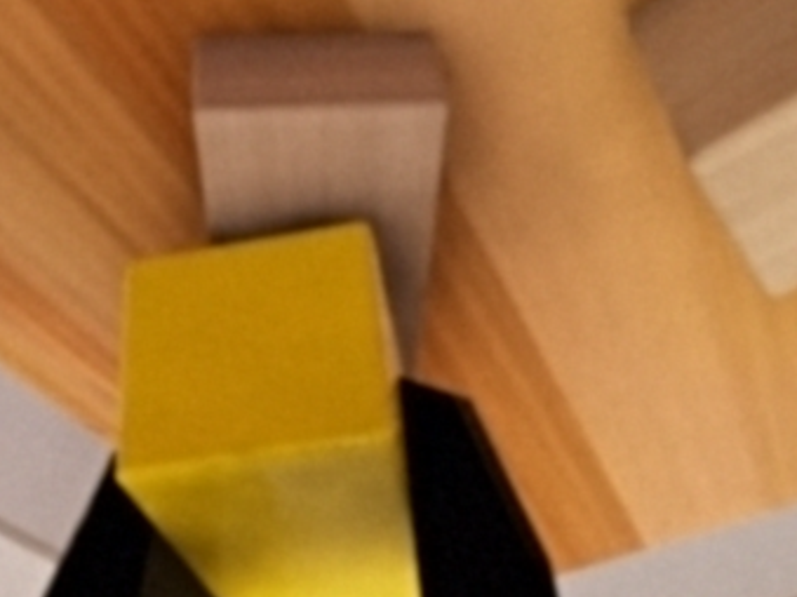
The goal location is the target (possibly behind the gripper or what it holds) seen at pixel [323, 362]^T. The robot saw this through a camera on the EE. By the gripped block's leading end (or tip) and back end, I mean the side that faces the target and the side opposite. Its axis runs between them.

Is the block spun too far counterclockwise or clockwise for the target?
Counterclockwise
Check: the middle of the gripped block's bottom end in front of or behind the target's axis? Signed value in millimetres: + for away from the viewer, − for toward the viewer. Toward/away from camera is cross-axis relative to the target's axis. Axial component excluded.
-1
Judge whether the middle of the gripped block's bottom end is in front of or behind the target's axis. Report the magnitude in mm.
In front, 1 mm
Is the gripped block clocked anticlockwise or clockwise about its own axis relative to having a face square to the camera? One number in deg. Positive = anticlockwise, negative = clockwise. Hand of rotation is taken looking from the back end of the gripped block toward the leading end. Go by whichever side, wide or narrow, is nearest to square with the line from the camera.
+10
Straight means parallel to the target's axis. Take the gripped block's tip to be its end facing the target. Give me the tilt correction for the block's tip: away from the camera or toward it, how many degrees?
Away from the camera, 4°
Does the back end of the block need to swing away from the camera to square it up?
No
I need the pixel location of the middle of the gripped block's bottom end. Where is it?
(299, 378)
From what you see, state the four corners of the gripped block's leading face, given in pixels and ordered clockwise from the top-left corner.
(123, 258), (368, 216), (422, 461), (253, 487)
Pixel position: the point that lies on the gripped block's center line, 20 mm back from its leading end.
(307, 500)
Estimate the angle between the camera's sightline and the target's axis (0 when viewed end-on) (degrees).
51°
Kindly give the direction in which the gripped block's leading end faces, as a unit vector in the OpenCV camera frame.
[-0.10, -0.86, 0.51]
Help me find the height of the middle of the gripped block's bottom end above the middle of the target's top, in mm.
3 mm
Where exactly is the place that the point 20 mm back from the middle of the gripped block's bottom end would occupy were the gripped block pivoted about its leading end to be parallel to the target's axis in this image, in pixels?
(310, 495)
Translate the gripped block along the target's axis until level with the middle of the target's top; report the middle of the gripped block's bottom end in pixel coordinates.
(298, 362)
